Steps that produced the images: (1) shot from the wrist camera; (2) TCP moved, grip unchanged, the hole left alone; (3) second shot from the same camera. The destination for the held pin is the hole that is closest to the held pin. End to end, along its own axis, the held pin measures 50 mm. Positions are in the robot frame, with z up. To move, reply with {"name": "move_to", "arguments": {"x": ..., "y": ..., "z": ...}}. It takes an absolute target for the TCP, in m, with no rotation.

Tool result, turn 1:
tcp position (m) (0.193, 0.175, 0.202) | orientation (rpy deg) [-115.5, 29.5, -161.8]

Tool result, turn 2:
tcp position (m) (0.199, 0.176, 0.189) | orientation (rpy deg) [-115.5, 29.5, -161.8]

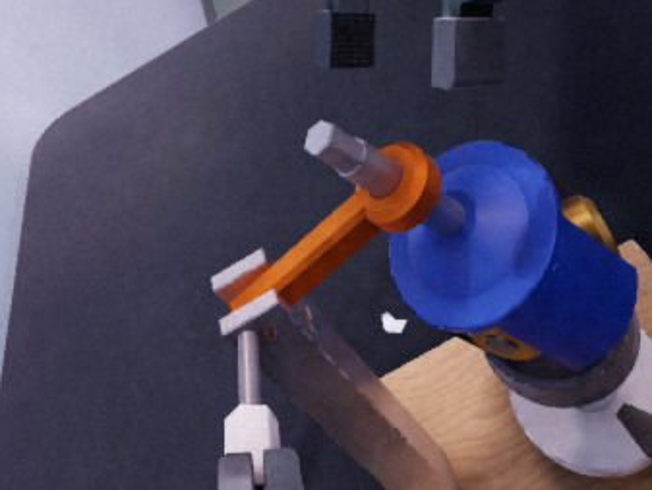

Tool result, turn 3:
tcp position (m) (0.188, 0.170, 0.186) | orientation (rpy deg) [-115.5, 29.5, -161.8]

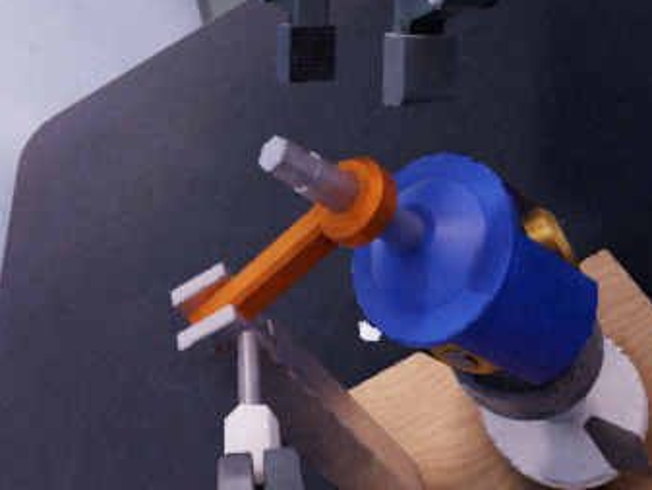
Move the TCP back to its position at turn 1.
{"name": "move_to", "arguments": {"x": 0.193, "y": 0.175, "z": 0.202}}

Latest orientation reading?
[-115.5, 29.5, -161.8]
